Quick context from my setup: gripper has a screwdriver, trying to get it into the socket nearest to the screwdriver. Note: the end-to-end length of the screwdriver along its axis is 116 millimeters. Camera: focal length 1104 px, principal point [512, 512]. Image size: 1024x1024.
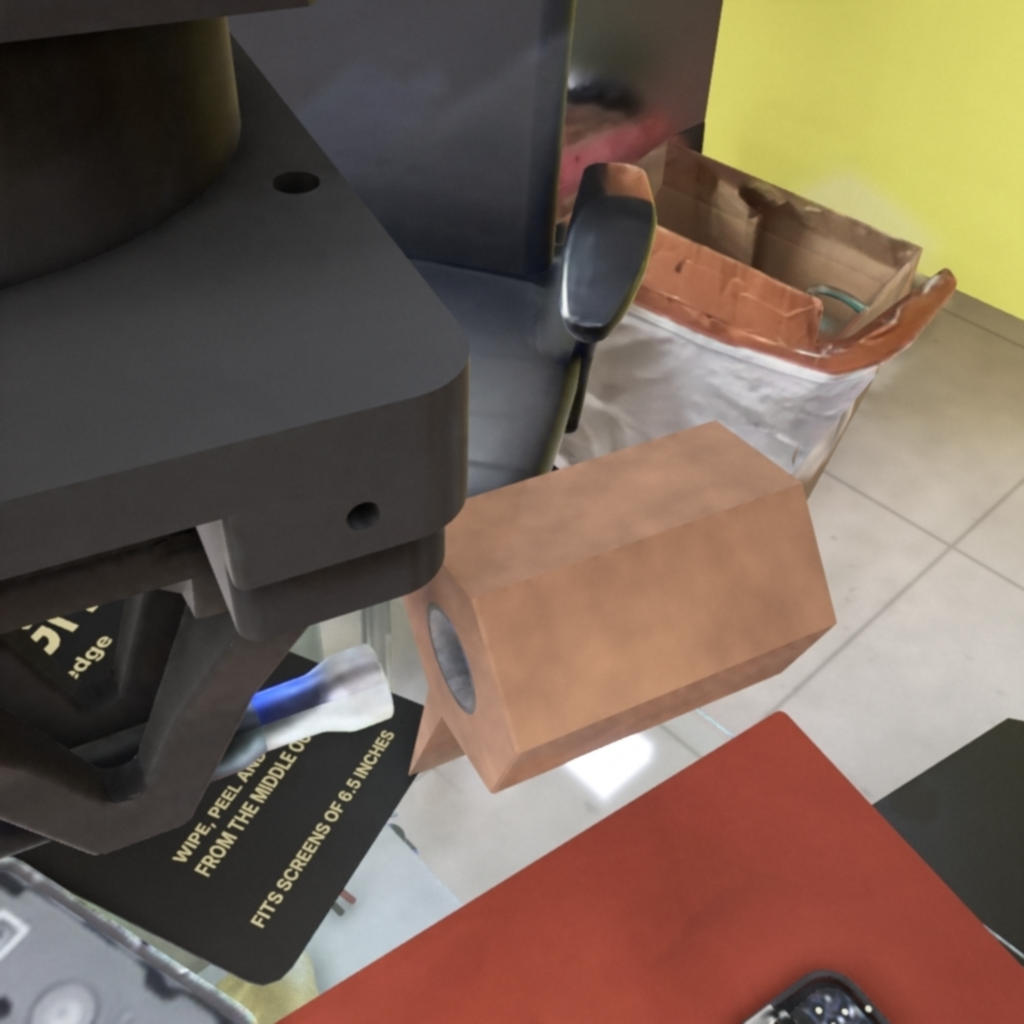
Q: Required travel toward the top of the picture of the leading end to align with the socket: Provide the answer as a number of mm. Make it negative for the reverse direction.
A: -0.7

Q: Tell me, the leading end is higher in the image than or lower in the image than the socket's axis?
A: higher

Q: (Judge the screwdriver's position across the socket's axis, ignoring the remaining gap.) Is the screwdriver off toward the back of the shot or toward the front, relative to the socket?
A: Toward the front

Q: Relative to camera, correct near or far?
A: Far

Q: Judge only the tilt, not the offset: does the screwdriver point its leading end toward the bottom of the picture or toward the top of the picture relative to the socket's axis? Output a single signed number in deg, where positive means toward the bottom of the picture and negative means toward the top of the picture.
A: 0

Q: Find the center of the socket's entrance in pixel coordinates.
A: [450, 658]

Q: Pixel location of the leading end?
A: [379, 679]

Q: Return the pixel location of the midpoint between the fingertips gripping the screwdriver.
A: [131, 794]

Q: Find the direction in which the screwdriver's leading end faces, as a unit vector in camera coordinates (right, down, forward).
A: [0.89, -0.29, 0.34]

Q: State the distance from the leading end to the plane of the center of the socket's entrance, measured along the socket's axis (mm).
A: 12.4

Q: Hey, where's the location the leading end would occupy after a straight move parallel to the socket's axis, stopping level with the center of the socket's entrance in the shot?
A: [451, 653]

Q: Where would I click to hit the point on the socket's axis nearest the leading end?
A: [379, 684]
